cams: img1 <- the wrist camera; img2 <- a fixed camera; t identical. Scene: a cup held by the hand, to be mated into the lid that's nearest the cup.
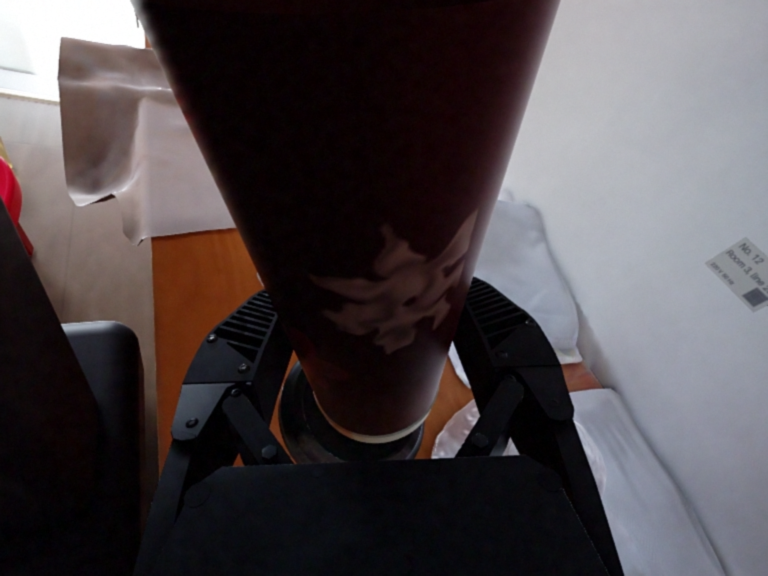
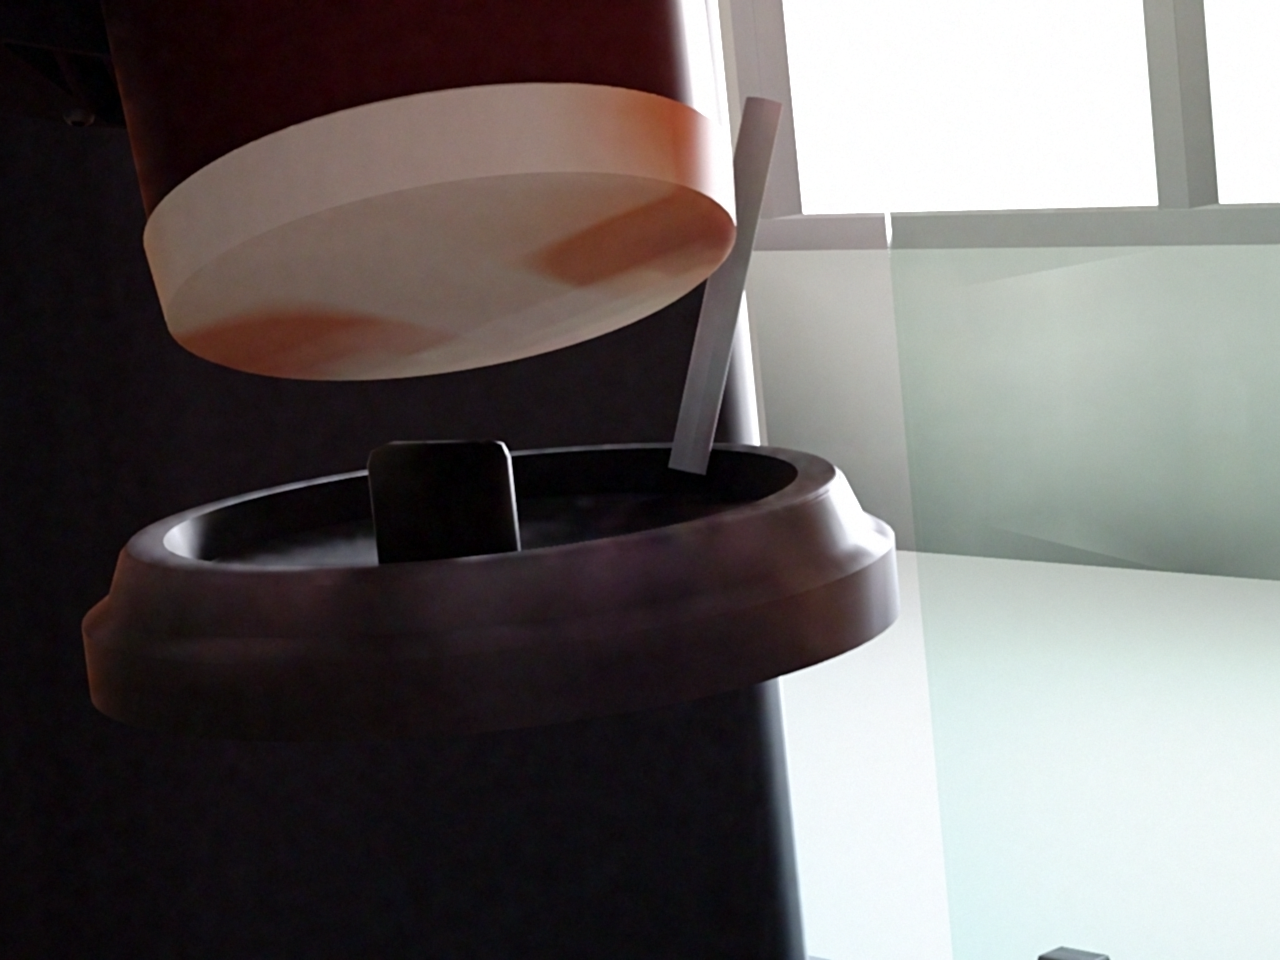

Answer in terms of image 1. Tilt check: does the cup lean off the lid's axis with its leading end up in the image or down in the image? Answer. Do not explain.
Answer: Down
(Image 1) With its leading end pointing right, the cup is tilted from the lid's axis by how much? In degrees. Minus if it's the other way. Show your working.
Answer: Leading end at (376, 384)
50 mm back along its center line: (373, 328)
If it were straight, that would be at (417, 338)
The difference has a component of 41.6 px left
At about 2.11 px/mm, that's 41.6 / 2.11 = 19.7 mm
Its back end leans asin(19.7 / 50) = 23° that way, so its leading end points right
Answer: 23
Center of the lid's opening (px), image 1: (361, 400)
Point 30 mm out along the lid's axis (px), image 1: (380, 379)
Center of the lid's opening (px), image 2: (481, 502)
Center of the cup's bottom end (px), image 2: (454, 288)
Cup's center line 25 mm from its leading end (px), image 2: (419, 81)
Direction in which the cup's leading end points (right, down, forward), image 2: [0.17, 0.95, -0.25]
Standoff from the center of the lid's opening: 24.2 mm
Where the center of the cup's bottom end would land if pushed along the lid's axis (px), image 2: (478, 502)
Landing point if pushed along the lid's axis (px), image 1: (361, 400)
